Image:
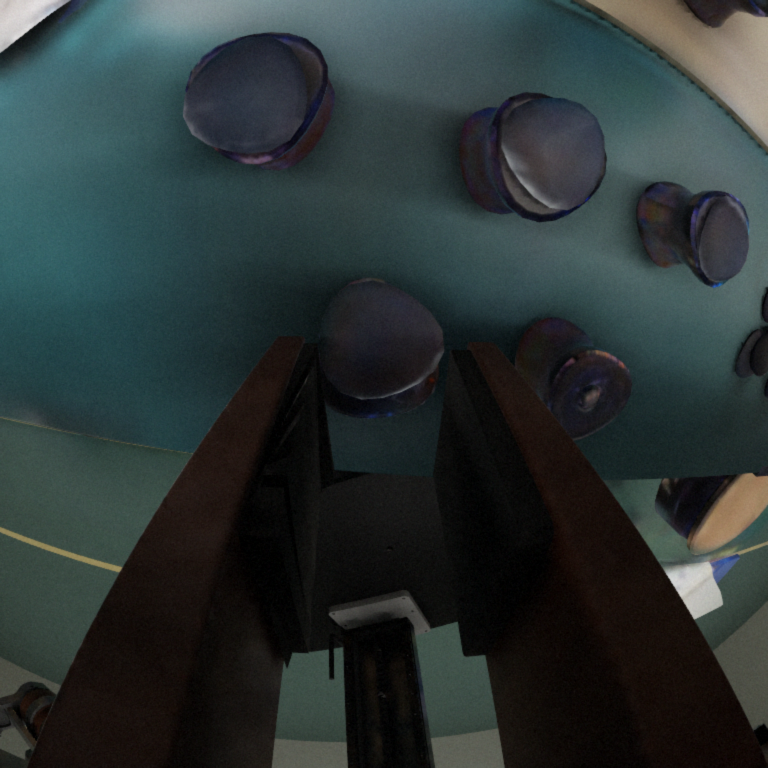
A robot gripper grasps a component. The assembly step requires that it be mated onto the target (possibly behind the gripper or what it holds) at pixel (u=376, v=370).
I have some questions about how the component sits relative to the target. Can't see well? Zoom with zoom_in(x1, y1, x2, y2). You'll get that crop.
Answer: zoom_in(220, 140, 560, 480)
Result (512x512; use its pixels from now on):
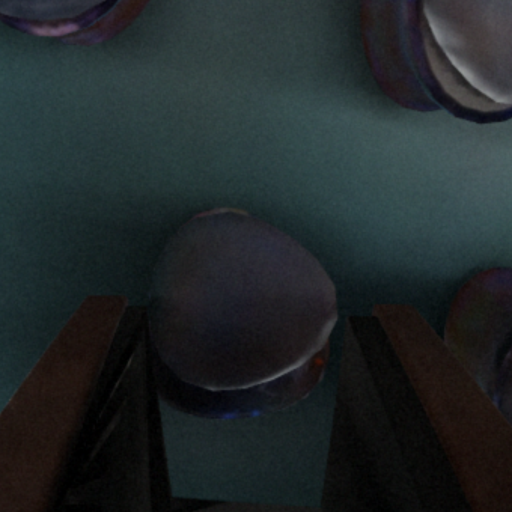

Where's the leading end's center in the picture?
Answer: (238, 304)

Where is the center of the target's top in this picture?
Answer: (235, 347)

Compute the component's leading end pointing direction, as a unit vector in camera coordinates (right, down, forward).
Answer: [-0.03, -0.46, 0.89]

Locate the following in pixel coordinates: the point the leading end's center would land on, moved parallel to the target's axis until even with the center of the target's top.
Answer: (235, 286)

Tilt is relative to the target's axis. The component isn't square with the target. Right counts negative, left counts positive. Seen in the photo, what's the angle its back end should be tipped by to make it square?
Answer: -3°

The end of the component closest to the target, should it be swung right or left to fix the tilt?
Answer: It should be swung left.

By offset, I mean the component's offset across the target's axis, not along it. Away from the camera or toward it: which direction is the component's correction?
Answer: Away from the camera.

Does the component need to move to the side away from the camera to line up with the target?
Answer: Yes
